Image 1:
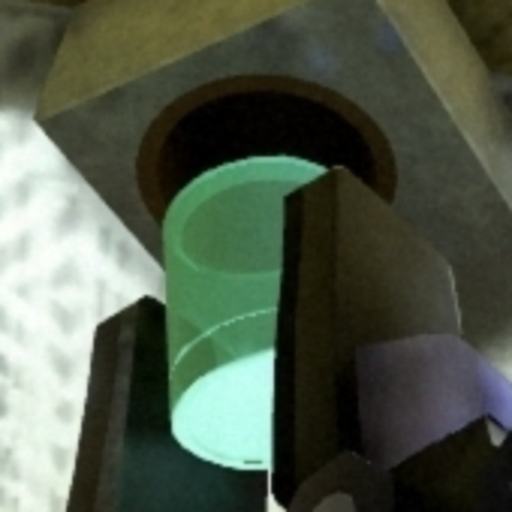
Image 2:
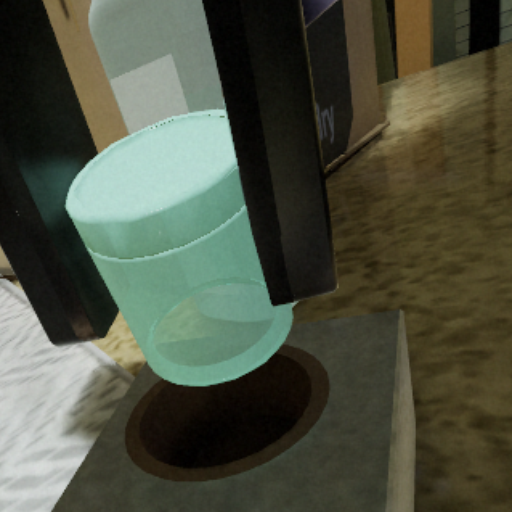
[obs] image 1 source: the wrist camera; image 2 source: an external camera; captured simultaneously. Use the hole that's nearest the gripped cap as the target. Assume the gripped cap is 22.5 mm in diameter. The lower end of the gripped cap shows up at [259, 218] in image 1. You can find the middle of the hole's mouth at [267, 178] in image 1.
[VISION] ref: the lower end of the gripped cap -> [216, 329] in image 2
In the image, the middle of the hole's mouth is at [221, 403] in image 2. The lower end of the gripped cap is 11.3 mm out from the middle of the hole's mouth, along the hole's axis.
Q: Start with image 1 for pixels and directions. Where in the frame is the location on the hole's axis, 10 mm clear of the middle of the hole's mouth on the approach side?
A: [260, 234]
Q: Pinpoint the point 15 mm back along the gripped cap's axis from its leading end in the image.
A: [271, 326]
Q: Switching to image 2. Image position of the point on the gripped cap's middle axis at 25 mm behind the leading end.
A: [155, 164]
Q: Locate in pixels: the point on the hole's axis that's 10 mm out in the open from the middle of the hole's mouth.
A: [201, 351]
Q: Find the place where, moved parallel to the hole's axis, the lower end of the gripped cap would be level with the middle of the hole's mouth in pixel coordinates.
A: [237, 389]
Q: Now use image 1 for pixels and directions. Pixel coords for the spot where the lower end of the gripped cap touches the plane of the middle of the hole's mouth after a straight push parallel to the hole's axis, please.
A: [266, 155]
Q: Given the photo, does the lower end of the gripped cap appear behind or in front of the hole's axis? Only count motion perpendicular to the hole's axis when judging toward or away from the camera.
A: In front
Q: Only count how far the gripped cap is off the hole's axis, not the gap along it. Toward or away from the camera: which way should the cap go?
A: Away from the camera
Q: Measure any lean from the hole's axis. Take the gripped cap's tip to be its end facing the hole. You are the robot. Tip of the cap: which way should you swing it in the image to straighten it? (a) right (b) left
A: a
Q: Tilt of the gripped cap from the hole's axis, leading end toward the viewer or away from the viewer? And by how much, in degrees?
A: Toward, 6°
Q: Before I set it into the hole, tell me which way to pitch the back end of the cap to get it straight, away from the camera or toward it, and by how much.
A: Toward the camera by 6°
